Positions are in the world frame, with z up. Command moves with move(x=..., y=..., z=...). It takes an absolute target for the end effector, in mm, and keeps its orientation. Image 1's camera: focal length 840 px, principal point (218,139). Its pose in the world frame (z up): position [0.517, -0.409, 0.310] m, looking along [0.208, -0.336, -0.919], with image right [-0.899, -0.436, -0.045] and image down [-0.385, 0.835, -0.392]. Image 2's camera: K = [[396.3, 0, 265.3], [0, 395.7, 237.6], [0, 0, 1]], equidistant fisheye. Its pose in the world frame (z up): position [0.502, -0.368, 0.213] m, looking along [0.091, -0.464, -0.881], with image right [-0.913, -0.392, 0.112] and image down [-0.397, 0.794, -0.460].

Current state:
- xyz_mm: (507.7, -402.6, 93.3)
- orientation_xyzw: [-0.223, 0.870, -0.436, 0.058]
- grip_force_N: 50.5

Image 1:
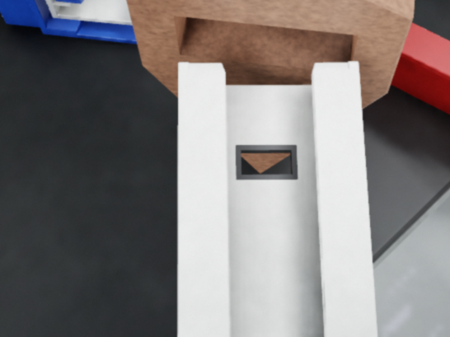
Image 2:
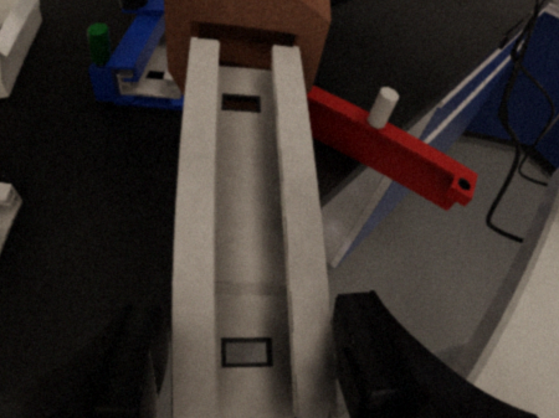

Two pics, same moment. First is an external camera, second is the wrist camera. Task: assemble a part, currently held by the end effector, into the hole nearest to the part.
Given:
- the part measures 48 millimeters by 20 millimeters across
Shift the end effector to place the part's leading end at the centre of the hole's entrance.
move(x=512.0, y=-411.0, z=93.2)
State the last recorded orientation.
[-0.223, 0.870, -0.436, 0.058]
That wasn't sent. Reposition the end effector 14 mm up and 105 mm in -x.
move(x=402.7, y=-402.6, z=107.3)
